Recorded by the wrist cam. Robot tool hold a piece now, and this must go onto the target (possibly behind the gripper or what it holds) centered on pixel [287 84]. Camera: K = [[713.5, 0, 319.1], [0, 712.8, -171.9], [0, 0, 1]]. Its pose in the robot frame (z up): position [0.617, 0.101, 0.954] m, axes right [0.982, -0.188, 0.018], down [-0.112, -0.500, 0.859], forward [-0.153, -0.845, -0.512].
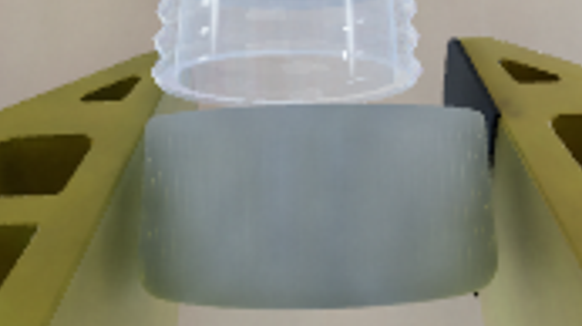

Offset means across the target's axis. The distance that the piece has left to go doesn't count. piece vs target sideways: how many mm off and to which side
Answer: 3.0 mm, right
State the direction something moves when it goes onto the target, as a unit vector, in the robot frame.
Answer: [0.00, 0.00, -1.00]
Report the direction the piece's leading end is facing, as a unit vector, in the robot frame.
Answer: [0.01, 0.07, -1.00]
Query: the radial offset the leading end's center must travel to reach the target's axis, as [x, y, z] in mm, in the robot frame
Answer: [-2.8, 1.3, 0.0]
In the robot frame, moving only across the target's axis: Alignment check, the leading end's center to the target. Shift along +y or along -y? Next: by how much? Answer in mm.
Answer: +y, 1.3 mm
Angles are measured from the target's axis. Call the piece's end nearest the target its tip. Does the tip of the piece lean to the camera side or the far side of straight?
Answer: It leans to the camera side, by 4°.
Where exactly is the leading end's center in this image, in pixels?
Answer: x=315, y=120
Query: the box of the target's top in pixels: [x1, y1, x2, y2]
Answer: [149, 52, 421, 108]
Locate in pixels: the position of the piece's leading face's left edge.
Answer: x=149, y=123
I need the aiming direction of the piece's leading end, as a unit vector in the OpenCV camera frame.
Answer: [-0.02, -0.89, 0.45]
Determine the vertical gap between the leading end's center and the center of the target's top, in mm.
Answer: 3.5 mm
